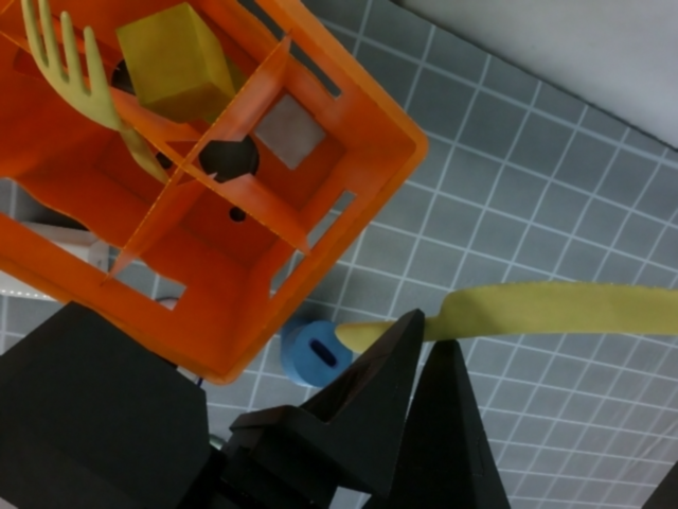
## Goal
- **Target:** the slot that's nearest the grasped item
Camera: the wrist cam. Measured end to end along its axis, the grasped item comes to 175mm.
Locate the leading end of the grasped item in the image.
[341, 339]
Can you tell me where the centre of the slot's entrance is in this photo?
[323, 353]
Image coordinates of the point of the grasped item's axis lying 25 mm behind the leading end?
[361, 337]
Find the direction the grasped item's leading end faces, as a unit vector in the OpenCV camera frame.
[-0.44, 0.28, 0.86]
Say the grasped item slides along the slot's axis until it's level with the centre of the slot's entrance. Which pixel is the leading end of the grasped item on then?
[325, 343]
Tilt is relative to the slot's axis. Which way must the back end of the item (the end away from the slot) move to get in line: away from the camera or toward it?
Toward it
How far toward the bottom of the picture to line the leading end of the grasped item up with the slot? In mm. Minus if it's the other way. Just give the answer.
6.7
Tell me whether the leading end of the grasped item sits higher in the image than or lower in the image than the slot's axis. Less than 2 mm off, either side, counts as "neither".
higher
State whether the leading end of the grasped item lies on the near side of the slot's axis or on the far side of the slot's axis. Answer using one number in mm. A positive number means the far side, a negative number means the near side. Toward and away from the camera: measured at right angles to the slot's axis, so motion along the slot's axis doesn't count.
2.2
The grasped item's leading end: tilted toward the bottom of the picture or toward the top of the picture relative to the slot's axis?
up
